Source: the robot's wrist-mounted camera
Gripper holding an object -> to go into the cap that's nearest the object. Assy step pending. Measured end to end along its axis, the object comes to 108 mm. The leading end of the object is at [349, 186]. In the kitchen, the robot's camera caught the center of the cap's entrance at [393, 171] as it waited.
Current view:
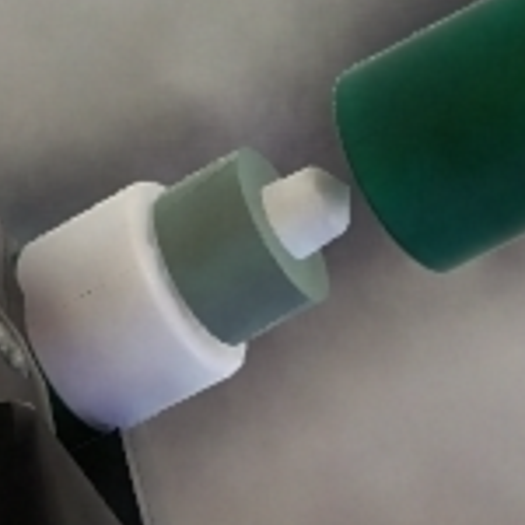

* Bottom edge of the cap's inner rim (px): [443, 265]
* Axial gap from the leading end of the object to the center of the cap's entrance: 3.3 mm
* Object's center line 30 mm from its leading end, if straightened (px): [79, 325]
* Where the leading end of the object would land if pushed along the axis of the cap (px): [382, 169]
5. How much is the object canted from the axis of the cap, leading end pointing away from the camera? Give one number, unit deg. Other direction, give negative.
7.2
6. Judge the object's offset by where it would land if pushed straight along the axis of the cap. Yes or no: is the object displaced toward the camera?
Yes
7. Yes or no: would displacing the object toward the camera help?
No
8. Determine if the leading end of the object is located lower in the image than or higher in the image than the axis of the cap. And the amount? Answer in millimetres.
Higher, 0.5 mm
